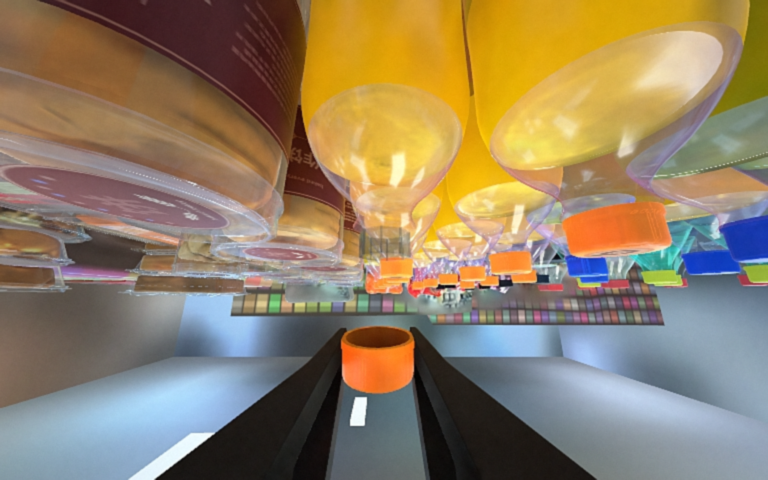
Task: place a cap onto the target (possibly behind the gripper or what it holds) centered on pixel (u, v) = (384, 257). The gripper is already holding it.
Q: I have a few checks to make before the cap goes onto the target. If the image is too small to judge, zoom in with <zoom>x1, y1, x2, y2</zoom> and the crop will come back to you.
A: <zoom>300, 220, 490, 410</zoom>
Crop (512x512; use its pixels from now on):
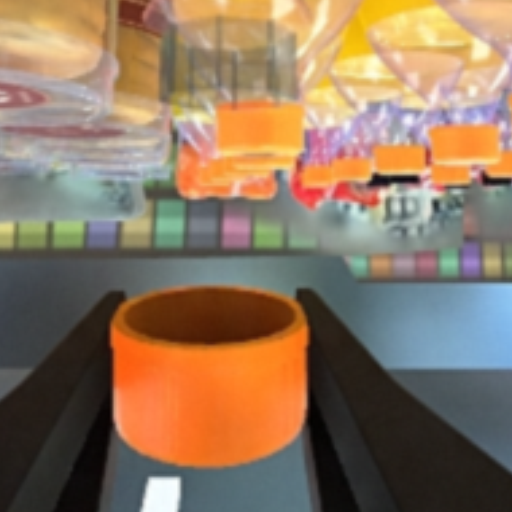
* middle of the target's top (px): [227, 100]
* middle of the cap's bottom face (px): [210, 312]
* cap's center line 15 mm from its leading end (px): [210, 411]
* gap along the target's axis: 35.8 mm
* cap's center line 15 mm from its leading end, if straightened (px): [208, 416]
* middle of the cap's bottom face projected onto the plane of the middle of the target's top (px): [212, 93]
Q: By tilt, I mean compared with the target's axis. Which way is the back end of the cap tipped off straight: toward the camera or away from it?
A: The back end is tipped away from the camera.
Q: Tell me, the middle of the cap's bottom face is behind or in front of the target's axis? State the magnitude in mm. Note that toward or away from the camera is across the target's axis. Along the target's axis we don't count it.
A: Unclear from this view: probably between 18.0 mm in front and 5.0 mm in front. I'd look again from closer, or from another side.
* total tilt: 8.0 degrees
